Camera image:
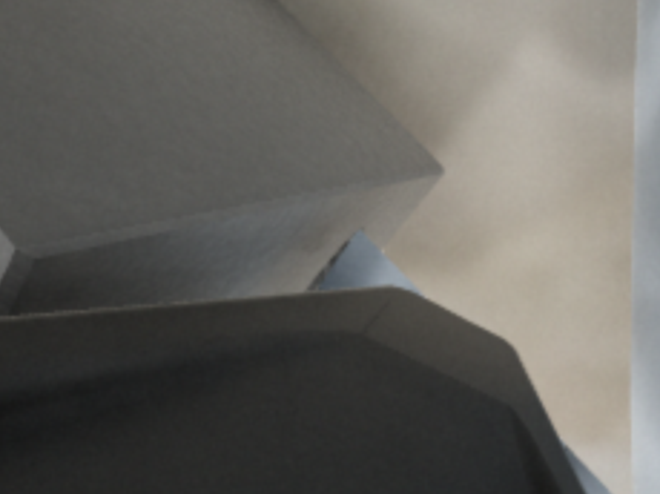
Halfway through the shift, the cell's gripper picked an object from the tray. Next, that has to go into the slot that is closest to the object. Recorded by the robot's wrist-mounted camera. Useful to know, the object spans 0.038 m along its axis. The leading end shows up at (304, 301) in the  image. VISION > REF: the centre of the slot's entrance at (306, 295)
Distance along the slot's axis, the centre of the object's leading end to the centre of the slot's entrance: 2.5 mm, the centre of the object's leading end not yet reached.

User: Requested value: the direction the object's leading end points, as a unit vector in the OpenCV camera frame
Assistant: [-0.63, -0.72, 0.29]
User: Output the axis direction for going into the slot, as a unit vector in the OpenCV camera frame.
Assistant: [-0.68, -0.71, 0.18]
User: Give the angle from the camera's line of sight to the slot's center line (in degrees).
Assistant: 75 deg
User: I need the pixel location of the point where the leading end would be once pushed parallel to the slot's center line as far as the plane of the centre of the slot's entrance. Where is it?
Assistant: (286, 280)
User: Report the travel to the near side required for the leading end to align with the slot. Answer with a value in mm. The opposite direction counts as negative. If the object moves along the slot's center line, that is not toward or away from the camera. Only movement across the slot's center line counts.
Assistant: -8.3
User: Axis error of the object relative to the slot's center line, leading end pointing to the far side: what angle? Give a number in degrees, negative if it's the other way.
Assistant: 6
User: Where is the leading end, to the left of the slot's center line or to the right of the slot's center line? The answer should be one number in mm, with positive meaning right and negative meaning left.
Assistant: -0.5
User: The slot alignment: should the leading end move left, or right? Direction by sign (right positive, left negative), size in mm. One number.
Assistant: 0.5
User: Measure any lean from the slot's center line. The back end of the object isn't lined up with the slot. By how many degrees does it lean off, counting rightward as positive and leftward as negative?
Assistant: -3°
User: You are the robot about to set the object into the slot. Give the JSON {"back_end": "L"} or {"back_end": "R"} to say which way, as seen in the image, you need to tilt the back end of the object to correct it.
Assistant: {"back_end": "R"}
